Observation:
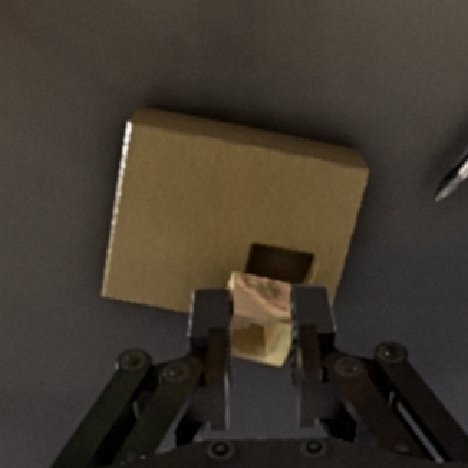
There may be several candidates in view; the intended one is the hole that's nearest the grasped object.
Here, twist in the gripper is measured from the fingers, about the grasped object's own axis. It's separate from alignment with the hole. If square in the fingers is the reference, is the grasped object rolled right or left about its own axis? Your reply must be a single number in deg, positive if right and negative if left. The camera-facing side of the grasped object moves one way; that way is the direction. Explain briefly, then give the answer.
Across its leading end, its midline runs from (225, 291) to (287, 304)
Square in the fingers, that would run from (224, 299) to (289, 297)
So it's rolled about 19° right
=> 19
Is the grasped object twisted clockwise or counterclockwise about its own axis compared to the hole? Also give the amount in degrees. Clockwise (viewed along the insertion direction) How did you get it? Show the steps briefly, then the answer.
Across its leading end, its midline runs from (225, 291) to (287, 304)
Matched to the hole, that would run from (225, 293) to (288, 302)
So it's rolled about 5° clockwise
=> clockwise, 5°
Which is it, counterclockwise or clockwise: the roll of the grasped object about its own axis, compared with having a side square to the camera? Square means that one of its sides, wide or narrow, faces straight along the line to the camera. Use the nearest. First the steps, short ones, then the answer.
Across its leading end, its midline runs from (225, 291) to (287, 304)
Square to the camera, that would run from (224, 299) to (289, 296)
So it's rolled about 20° clockwise
=> clockwise
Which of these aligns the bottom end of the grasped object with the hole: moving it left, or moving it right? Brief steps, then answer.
Leading end at (256, 298), hole at (280, 273)
Gap along the axis ≈ 13.1 mm
Pushed straight in, it lands at (256, 276)
Its miss has a component of 24.4 px left
Scale that way ≈ 3.72 px/mm
Offset = 24.4 / 3.72 = 6.6 mm
=> right
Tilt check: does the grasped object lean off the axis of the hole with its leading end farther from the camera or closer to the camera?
closer
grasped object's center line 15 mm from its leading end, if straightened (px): (258, 327)
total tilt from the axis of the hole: 13°
